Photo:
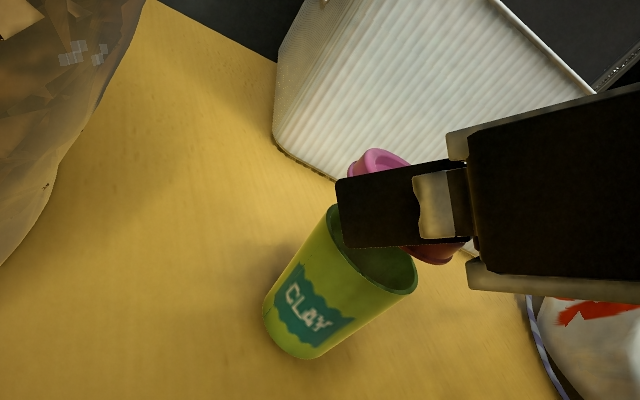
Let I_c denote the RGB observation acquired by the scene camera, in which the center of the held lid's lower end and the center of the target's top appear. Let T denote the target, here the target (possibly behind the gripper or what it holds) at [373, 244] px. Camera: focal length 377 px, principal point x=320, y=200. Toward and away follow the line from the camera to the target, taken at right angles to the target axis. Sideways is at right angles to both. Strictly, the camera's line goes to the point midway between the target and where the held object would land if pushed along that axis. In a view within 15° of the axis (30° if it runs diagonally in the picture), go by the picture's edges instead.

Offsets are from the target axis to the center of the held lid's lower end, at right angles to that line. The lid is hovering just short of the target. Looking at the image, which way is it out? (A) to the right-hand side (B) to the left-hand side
B

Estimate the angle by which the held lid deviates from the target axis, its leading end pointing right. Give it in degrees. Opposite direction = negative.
-1

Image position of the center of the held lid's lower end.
x=399, y=210

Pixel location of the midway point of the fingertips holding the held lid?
x=375, y=206

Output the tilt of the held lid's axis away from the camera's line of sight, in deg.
69°

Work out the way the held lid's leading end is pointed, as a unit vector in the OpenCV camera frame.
[-0.57, 0.67, 0.47]

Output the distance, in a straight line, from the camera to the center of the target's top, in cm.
14.8 cm

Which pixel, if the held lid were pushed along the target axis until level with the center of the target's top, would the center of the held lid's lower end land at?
x=369, y=240
